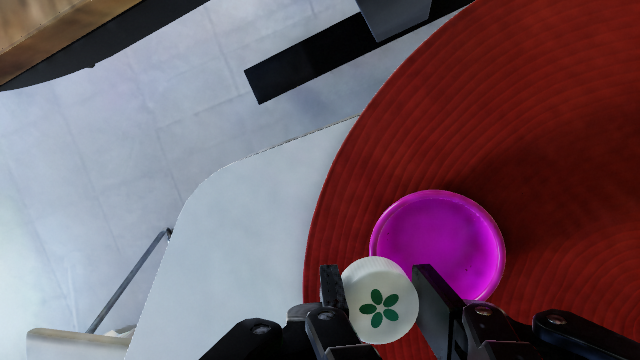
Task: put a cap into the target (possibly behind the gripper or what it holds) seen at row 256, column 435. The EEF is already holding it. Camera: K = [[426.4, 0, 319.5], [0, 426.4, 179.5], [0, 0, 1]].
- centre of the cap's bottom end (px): (372, 290)
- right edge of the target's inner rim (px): (499, 260)
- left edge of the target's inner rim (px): (375, 252)
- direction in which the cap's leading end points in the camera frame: [-0.07, -0.15, 0.99]
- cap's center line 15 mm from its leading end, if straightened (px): (368, 307)
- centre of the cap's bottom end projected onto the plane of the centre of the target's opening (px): (377, 267)
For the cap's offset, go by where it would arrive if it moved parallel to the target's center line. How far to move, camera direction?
6.9 mm toward the camera.
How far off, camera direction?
6.9 mm too far from the camera.
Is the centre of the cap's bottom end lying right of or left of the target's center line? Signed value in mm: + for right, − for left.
-25.7
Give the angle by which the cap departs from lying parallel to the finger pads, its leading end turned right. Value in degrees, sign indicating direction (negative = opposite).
0
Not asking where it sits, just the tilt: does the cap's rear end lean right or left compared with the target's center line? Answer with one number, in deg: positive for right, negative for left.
+16
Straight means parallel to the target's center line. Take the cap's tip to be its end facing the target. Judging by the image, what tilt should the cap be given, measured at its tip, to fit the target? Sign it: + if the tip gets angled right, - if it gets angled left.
16°
